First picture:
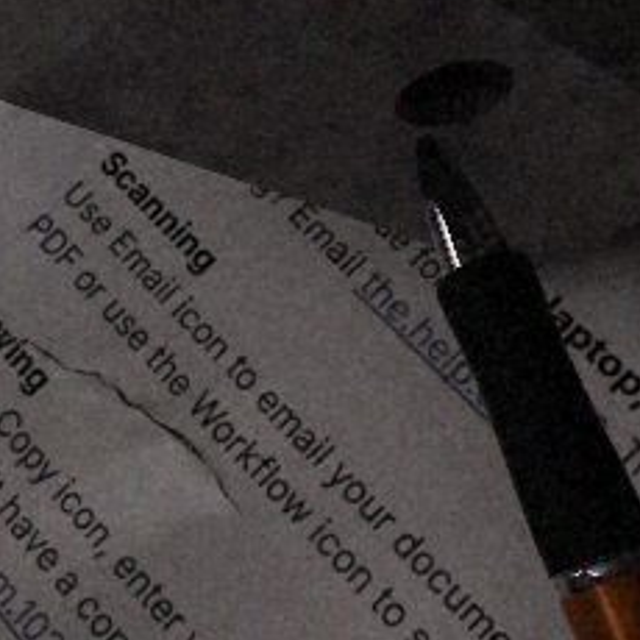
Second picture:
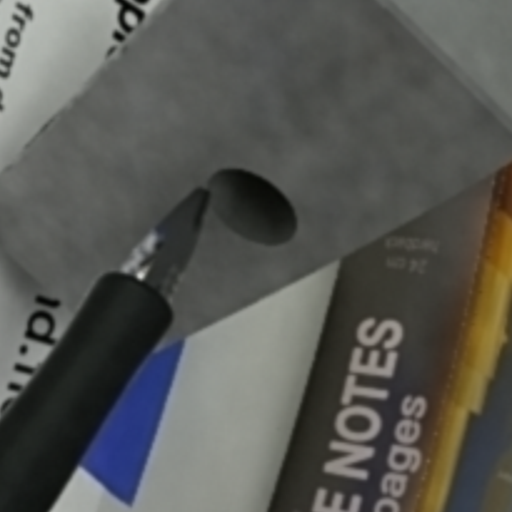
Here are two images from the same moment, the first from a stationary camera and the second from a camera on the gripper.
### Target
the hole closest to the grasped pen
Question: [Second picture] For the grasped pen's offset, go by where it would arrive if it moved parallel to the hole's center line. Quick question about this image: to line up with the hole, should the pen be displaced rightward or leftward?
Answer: It should be displaced rightward.
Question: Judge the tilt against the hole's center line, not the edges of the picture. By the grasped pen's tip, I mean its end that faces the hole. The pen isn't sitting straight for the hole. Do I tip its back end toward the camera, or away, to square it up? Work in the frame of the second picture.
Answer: Toward
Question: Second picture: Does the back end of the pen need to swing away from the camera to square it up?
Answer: No
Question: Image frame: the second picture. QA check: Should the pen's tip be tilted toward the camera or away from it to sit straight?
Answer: The tip should be tilted 7° away from the camera.
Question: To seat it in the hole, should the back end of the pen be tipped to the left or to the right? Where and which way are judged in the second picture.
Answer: left
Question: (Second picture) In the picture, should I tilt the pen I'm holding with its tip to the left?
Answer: No
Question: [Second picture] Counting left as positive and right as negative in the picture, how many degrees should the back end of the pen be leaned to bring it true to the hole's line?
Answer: 4°
